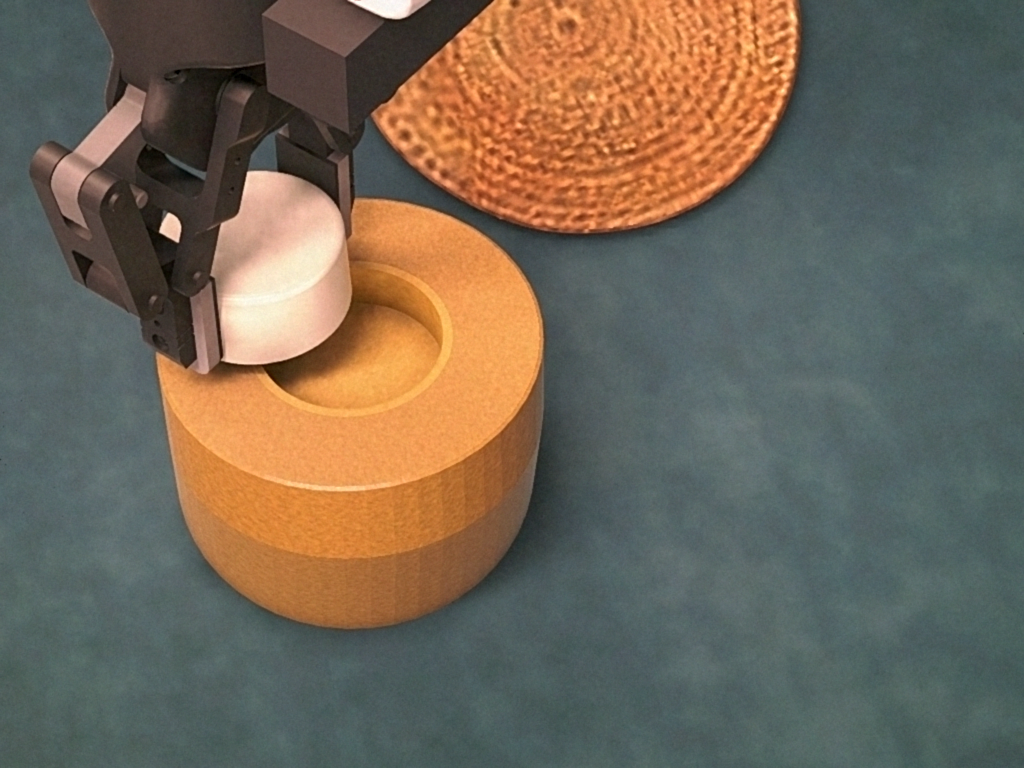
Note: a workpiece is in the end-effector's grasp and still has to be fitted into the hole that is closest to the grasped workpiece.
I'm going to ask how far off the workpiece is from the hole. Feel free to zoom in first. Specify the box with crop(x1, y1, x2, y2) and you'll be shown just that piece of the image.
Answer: crop(0, 50, 610, 660)
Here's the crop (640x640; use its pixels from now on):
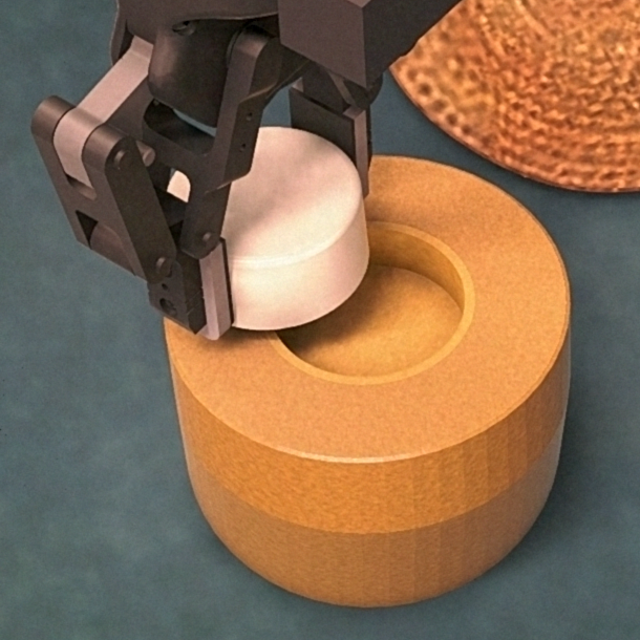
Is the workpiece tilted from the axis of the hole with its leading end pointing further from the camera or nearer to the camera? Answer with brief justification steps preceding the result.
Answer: Leading end at (272, 259)
20 mm back along its center line: (265, 209)
If it were straight, that would be at (267, 211)
The difference has a component of 2.3 px further from the camera
At about 2.65 px/mm, that's 2.3 / 2.65 = 0.9 mm
Its back end leans asin(0.9 / 20) = 3° that way, so its leading end points nearer to the camera
Final answer: Nearer
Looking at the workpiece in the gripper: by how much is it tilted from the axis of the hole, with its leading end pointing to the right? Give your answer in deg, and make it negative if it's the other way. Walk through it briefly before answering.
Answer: Leading end at (272, 259)
20 mm back along its center line: (265, 209)
If it were straight, that would be at (267, 211)
The difference has a component of 2.0 px to the left
At about 3.63 px/mm, that's 2.0 / 3.63 = 0.6 mm
Its back end leans asin(0.6 / 20) = 2° that way, so its leading end points to the right
Final answer: 2
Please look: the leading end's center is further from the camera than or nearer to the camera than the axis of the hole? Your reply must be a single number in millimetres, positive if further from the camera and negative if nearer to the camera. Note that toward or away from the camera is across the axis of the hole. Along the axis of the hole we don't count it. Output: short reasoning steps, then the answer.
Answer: Leading end at (272, 259), hole at (367, 301)
Gap along the axis ≈ 10.6 mm
Pushed straight in, it lands at (275, 284)
Its miss has a component of 25.4 px further from the camera
Scale that way ≈ 2.65 px/mm
Offset = 25.4 / 2.65 = 9.6 mm
Final answer: 9.6
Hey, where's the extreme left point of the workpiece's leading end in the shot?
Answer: (176, 270)
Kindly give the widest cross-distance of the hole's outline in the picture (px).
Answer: 196
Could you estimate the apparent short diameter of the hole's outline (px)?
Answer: 147
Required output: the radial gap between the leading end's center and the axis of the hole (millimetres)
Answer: 27.0
